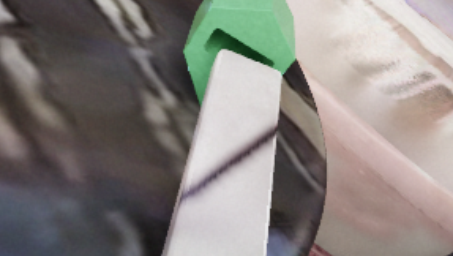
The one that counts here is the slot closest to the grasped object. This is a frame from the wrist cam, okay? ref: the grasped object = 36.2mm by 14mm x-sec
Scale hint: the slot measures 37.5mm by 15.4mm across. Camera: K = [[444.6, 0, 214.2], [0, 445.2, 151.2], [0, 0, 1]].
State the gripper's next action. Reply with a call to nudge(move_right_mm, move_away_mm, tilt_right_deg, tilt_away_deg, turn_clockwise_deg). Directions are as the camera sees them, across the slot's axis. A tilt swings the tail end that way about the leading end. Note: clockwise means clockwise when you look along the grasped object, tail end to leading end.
nudge(-5.4, -4.0, 2, -6, 10)

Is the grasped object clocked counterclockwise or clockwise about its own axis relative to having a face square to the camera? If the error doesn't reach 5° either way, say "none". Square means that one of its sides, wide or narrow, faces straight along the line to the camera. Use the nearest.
Clockwise
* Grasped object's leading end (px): (247, 67)
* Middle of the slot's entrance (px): (238, 55)
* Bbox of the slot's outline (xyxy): [204, 28, 273, 80]
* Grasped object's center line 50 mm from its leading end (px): (236, 133)
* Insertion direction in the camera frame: [0.11, -0.66, 0.74]
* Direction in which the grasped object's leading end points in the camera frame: [0.16, -0.73, 0.67]
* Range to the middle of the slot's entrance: 24.5 cm
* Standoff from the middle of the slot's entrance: 4 mm
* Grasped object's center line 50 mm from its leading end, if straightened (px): (241, 125)
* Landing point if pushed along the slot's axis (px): (247, 63)
